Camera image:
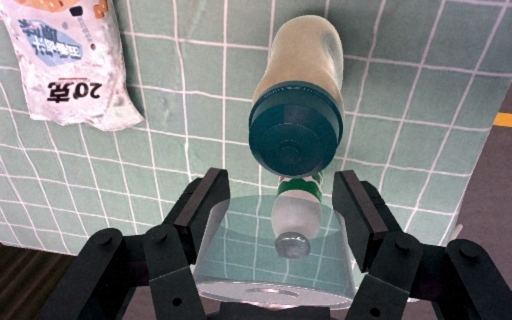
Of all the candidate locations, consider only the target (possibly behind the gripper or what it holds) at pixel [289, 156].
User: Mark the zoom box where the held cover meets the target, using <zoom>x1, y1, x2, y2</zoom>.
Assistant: <zoom>130, 40, 410, 320</zoom>
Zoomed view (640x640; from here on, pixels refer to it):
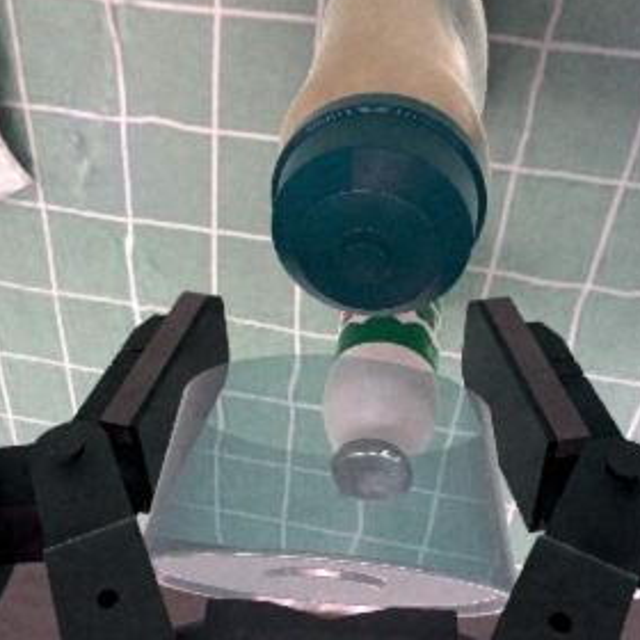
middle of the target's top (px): [364, 265]
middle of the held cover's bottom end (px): [334, 413]
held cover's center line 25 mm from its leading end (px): [324, 581]
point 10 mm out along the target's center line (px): [359, 295]
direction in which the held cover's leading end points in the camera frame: [0.09, -0.88, 0.47]

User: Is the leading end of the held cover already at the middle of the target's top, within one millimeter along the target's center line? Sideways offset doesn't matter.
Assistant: no
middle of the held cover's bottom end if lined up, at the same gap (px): [336, 421]
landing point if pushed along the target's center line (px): [363, 258]

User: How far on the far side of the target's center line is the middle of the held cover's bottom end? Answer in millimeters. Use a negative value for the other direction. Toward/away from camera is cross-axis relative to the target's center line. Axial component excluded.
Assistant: -1.6

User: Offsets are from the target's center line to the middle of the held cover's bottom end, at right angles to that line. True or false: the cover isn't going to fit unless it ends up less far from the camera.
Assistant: False

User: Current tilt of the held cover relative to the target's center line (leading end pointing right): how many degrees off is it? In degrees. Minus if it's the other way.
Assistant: -7

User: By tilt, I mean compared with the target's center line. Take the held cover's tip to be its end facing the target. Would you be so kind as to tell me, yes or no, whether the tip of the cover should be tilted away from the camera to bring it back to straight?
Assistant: Yes

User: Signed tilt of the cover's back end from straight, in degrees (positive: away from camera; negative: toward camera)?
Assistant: +25°
